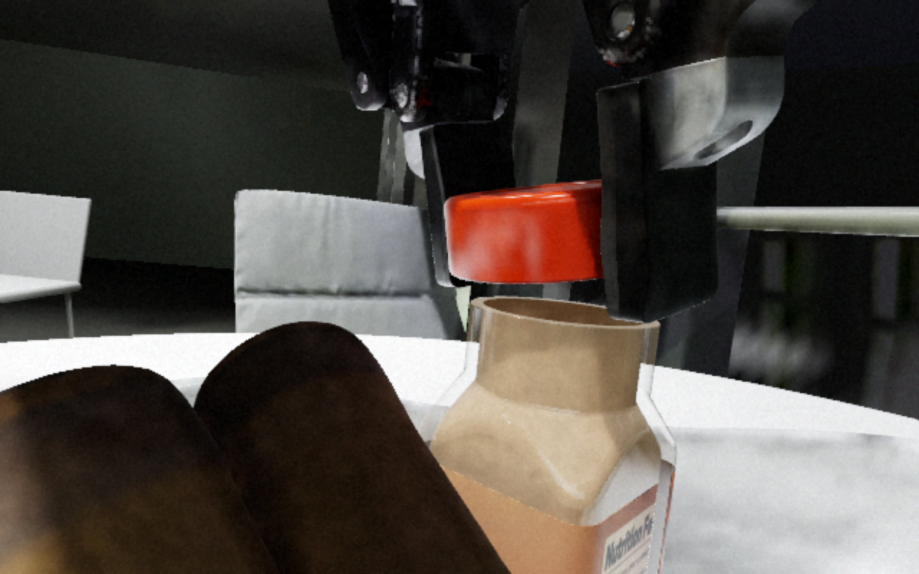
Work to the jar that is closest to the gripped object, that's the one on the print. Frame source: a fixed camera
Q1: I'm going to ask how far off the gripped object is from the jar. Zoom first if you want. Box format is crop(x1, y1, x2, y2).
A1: crop(370, 90, 720, 440)
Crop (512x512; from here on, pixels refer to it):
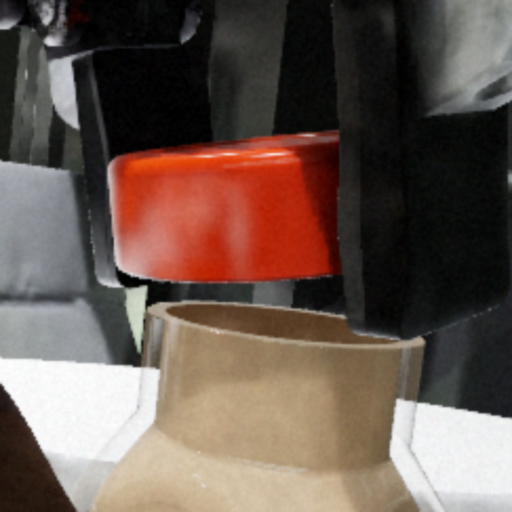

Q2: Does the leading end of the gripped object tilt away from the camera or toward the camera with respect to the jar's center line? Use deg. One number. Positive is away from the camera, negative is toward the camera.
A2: +7

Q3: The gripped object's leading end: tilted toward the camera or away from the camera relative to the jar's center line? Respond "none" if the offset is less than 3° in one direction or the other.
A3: away

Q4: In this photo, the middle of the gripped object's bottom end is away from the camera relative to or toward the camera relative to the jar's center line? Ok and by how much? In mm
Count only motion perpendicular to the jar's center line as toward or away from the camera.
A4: Unclear from this view: probably between 2.0 mm toward and 8.0 mm away. A closer look or another angle would help.
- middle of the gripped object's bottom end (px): (272, 250)
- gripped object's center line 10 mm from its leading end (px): (268, 179)
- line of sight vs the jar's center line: 83°
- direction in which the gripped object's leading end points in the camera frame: [0.10, 0.98, 0.19]
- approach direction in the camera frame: [-0.09, 0.99, 0.11]
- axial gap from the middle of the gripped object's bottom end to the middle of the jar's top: 9.6 mm
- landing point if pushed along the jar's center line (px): (265, 317)
